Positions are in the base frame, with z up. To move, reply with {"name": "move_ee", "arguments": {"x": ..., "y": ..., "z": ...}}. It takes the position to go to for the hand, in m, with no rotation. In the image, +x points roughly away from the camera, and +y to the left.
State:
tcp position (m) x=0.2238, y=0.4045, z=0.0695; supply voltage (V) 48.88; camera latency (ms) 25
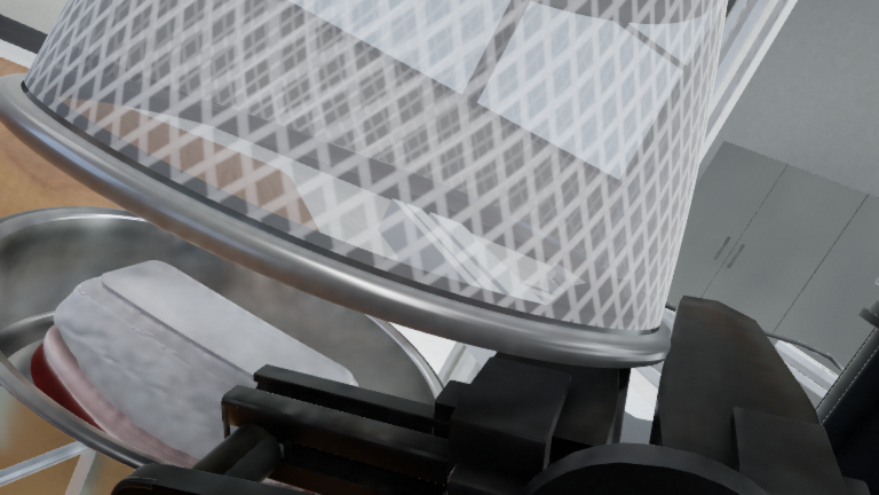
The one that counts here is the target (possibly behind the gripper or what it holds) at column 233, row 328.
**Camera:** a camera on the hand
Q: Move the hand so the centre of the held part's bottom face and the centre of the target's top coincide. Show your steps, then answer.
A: Now at x=0.2238, y=0.4045, z=0.0695
Move by x=0.0049, y=0.0122, z=-0.0321
x: 0.2238 + 0.0049 = 0.2287
y: 0.4045 + 0.0122 = 0.4167
z: 0.0695 - 0.0321 = 0.0374
Answer: {"name": "move_ee", "arguments": {"x": 0.2287, "y": 0.4167, "z": 0.0374}}

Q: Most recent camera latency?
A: 25 ms
